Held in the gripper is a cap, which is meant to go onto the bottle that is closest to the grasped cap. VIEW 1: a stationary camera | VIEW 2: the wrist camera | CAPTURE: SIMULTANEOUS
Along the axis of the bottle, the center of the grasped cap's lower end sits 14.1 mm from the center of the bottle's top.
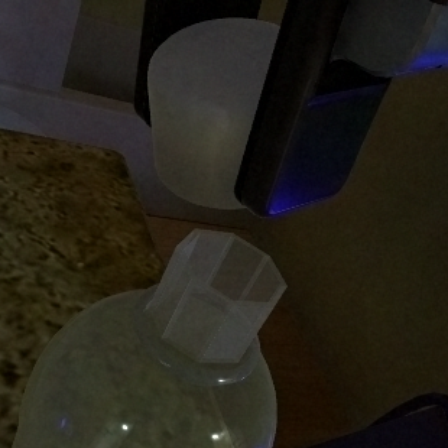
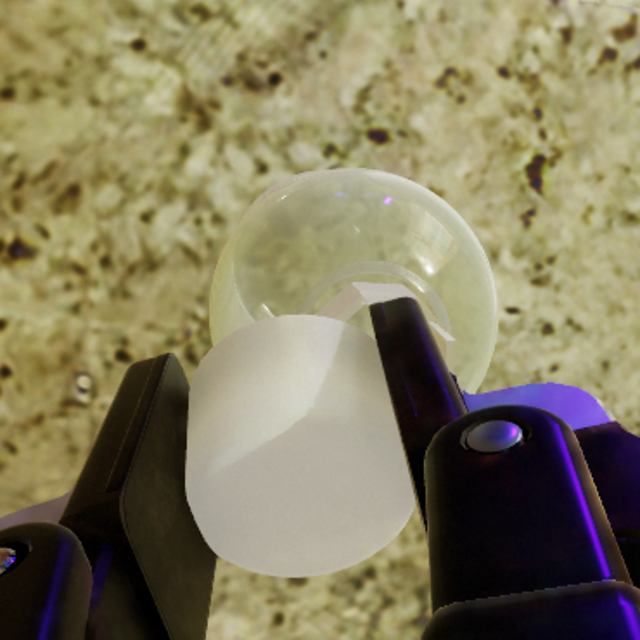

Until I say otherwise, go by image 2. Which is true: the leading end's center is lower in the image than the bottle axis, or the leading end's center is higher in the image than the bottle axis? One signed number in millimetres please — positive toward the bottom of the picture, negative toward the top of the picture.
0.9

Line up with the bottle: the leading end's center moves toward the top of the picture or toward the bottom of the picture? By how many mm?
0.9 mm up

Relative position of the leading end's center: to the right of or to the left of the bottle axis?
left

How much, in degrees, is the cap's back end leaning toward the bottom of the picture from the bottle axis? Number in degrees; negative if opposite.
26

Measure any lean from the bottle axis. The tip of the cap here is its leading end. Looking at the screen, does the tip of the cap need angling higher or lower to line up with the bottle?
Lower

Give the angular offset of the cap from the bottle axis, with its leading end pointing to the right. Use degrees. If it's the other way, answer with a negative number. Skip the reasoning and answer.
-1
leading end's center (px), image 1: (230, 157)
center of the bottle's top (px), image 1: (233, 266)
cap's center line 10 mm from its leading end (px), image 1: (230, 109)
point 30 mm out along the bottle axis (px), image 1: (313, 122)
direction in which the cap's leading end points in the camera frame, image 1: [0.05, 0.56, 0.83]
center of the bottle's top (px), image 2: (385, 365)
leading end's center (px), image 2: (295, 398)
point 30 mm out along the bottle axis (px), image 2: (423, 424)
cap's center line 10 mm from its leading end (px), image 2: (299, 452)
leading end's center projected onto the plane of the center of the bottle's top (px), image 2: (292, 373)
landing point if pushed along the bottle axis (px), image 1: (201, 218)

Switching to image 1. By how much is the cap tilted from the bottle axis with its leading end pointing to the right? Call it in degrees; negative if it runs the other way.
19

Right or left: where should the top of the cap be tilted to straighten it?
right
